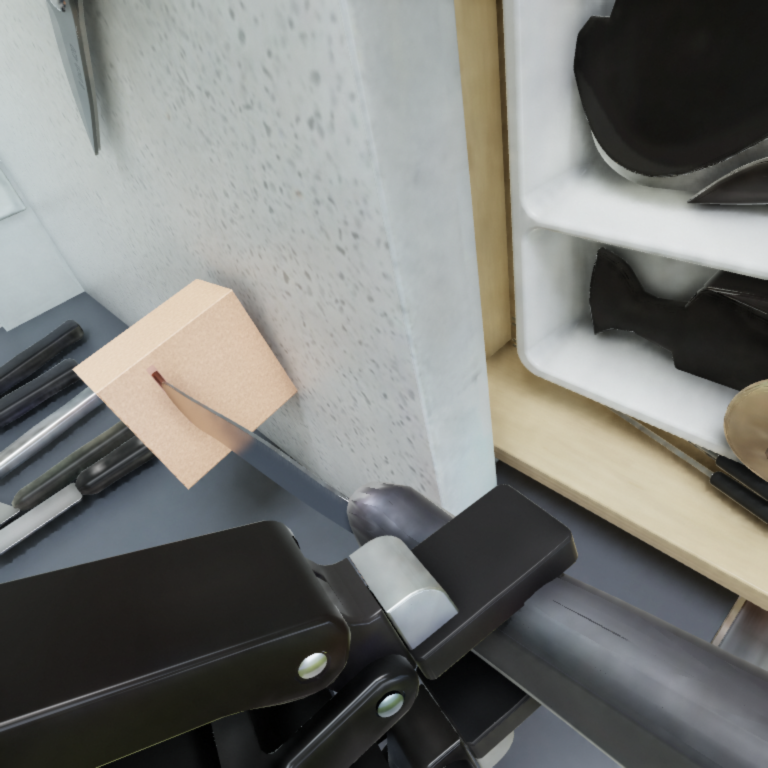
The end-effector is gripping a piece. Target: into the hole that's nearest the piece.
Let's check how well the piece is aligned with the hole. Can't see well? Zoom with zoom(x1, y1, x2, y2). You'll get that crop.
zoom(110, 310, 280, 480)
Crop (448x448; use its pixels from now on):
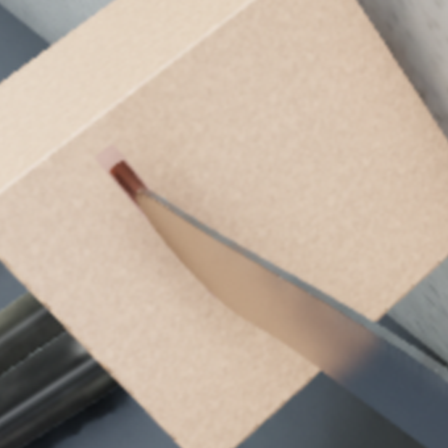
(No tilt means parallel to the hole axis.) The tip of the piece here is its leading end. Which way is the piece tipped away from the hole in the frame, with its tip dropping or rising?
dropping
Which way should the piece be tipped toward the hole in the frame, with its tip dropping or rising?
rising
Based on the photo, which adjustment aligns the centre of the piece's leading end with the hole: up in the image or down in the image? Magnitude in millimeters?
1.1 mm up
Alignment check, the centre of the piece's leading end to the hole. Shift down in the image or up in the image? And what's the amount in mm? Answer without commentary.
1.1 mm up
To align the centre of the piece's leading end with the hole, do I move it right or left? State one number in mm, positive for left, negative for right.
-1.1
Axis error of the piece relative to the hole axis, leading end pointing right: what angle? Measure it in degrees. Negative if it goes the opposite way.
+1
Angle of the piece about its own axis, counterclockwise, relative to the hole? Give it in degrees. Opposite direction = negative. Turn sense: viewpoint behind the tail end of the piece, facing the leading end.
-3
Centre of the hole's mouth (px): [165, 224]
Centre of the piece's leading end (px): [161, 232]
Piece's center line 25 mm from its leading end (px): [210, 263]
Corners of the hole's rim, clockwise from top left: [107, 171], [123, 159], [220, 274], [206, 286]
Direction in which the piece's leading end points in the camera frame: [-0.63, -0.20, 0.75]
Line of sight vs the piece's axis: 23°
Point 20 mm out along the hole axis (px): [208, 256]
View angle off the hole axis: 26°
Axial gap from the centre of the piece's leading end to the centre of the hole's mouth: 0.3 mm
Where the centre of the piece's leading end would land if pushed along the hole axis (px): [160, 231]
